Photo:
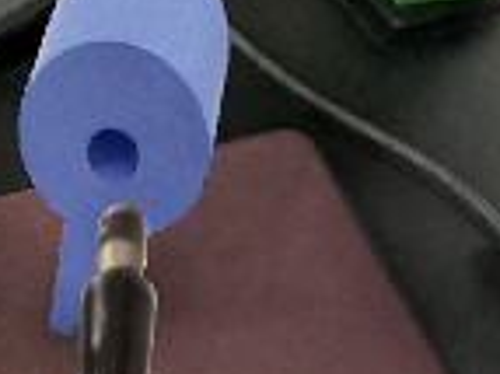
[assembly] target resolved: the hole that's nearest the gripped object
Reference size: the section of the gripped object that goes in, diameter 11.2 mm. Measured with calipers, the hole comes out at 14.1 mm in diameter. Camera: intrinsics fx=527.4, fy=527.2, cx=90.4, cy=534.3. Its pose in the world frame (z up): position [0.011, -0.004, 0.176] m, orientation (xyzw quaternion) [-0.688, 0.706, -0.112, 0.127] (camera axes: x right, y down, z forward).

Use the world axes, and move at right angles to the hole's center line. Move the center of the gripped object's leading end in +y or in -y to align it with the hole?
+y
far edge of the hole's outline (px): [107, 180]
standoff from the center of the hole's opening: 3.2 cm
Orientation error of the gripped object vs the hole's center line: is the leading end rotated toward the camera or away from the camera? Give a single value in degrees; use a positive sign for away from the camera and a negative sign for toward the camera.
3
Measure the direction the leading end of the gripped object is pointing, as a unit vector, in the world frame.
[1.00, -0.10, -0.02]
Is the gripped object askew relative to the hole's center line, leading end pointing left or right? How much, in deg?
6° left
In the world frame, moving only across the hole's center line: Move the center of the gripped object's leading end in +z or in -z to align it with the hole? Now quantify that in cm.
0.8 cm -z
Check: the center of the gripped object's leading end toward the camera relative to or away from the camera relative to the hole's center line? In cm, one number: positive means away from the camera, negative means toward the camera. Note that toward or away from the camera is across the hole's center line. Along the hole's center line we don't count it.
-1.0
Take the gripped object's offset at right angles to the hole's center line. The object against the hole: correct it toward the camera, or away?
away
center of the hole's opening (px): [112, 156]
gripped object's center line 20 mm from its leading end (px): [118, 287]
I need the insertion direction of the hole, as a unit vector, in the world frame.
[0.98, -0.21, 0.00]
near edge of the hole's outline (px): [118, 128]
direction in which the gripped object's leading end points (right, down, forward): [0.08, -0.93, 0.35]
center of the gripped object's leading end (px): [123, 220]
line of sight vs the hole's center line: 36°
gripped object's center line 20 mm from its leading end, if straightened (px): [107, 288]
